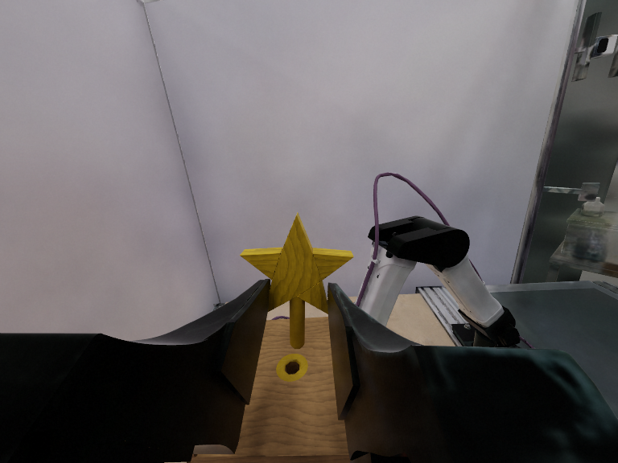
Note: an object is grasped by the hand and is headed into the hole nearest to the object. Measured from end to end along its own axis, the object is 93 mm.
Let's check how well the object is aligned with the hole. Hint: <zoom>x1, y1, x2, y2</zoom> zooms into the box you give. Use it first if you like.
<zoom>240, 290, 350, 400</zoom>
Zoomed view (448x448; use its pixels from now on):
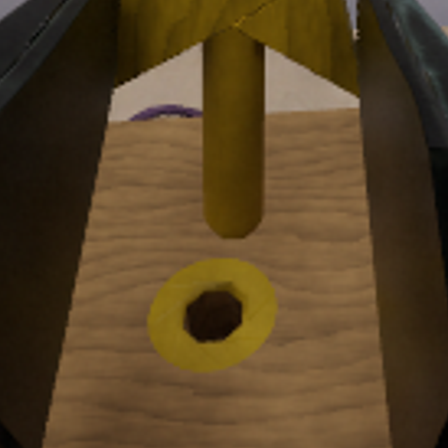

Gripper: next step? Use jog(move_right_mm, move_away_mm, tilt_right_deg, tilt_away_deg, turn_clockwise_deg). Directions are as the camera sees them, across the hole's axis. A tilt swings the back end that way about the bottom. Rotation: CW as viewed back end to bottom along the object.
jog(-6.0, 7.2, -7, -2, 0)
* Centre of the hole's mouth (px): [212, 311]
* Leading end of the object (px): [234, 223]
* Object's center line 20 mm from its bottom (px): [233, 122]
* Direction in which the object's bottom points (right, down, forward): [-0.01, 0.97, 0.26]
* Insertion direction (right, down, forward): [0.10, 0.94, 0.32]
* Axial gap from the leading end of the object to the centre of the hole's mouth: 0.0260 m
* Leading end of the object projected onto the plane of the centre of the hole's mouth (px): [250, 337]
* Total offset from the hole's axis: 0.0094 m
